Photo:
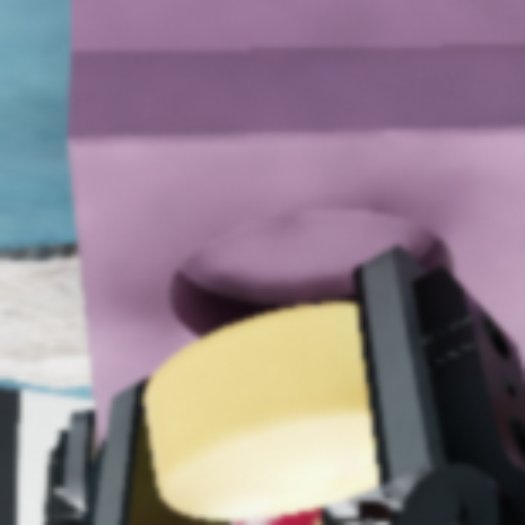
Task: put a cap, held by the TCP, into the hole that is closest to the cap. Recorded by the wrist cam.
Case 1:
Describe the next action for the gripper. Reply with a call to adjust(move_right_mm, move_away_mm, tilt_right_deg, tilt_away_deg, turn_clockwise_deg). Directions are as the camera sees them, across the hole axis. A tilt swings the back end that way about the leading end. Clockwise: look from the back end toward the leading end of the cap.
adjust(6.8, 2.6, -8, -4, 0)
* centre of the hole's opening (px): (311, 289)
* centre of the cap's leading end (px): (275, 360)
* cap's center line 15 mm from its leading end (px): (300, 462)
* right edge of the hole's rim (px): (455, 273)
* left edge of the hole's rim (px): (170, 306)
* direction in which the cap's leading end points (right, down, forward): [-0.20, -0.76, 0.62]
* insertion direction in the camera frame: [-0.07, -0.74, 0.67]
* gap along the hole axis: 12.4 mm
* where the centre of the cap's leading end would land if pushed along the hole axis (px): (267, 286)
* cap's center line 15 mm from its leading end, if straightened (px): (286, 462)
